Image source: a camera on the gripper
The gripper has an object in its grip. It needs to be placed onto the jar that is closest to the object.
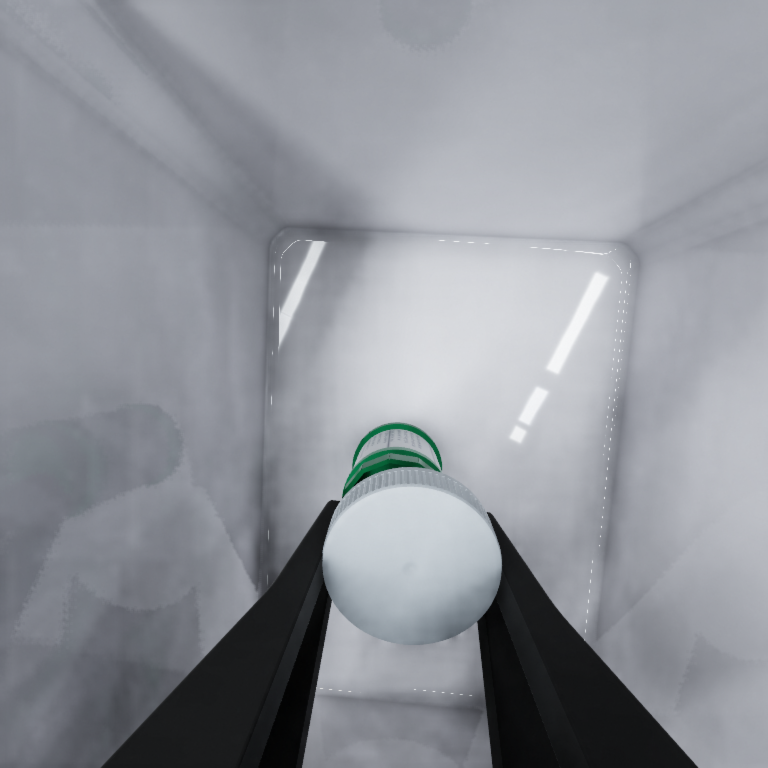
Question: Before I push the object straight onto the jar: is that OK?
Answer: No. Swing the object's rear end 6 deg closer to the camera, pivoting on its leading end. Shift the object 3.7 mm left and 2.0 mm farther from the camera. Then slide it straight on.
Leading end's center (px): (410, 544)
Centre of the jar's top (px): (396, 514)
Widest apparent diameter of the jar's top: 115 px
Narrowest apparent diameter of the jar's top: 108 px
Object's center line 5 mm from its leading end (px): (410, 557)
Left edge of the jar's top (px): (338, 514)
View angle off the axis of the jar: 24 deg
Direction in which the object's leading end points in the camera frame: [0.05, -0.19, 0.98]
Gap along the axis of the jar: 21.4 mm
